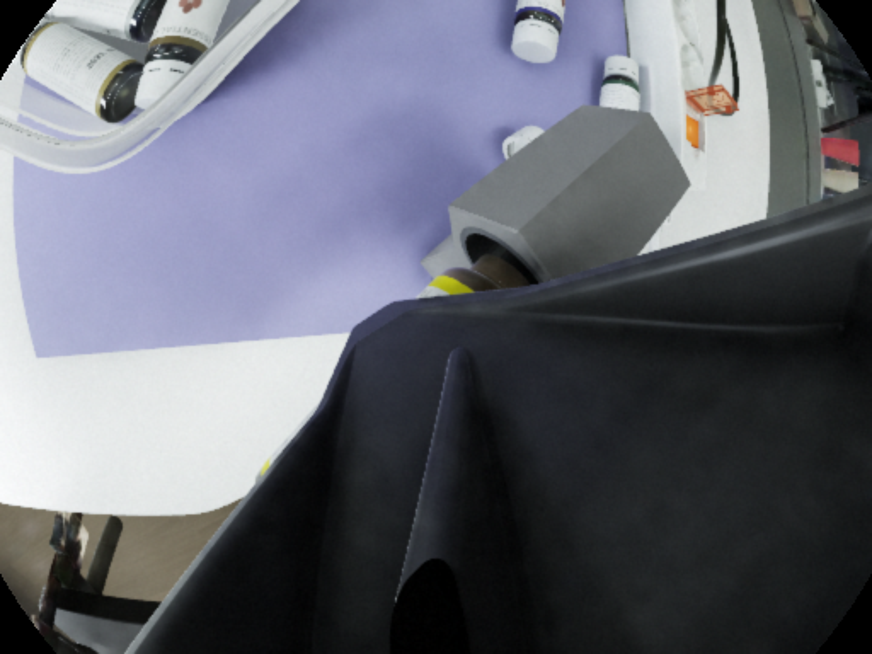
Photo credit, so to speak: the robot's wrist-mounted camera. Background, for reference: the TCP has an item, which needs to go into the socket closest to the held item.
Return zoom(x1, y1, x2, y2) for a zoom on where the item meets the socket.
zoom(440, 130, 630, 320)
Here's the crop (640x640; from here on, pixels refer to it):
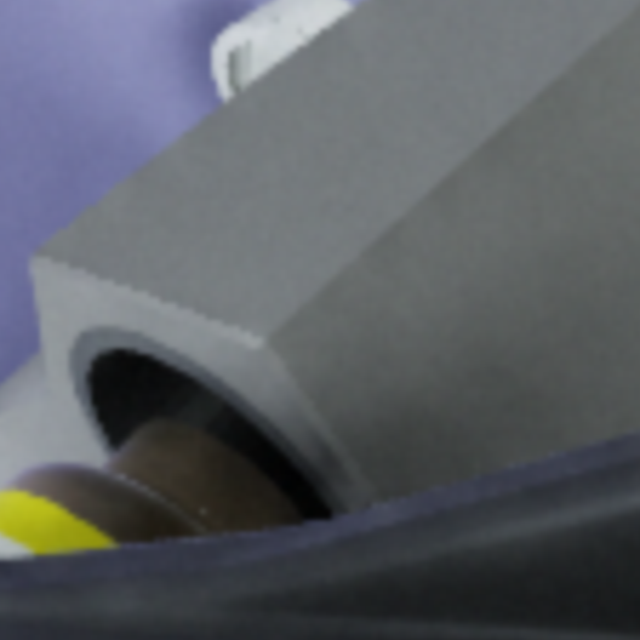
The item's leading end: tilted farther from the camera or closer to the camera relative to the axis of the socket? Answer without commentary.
Farther
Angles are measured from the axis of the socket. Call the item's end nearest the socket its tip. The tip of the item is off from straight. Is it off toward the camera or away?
away
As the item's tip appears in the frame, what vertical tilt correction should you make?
Tip tilted down
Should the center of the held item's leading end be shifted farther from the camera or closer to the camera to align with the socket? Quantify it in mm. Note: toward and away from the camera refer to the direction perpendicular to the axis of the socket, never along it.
6 mm farther
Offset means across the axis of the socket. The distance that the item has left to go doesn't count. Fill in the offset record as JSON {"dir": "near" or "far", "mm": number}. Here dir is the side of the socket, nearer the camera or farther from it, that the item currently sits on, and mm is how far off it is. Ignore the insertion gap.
{"dir": "near", "mm": 6}
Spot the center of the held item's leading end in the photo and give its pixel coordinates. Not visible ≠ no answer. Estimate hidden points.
x=226, y=508
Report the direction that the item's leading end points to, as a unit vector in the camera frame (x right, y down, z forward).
[0.67, -0.72, 0.17]
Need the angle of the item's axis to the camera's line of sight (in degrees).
67
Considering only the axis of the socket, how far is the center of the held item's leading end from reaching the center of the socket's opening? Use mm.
2 mm
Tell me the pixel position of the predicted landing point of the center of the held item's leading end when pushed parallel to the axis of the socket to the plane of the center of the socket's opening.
x=250, y=485
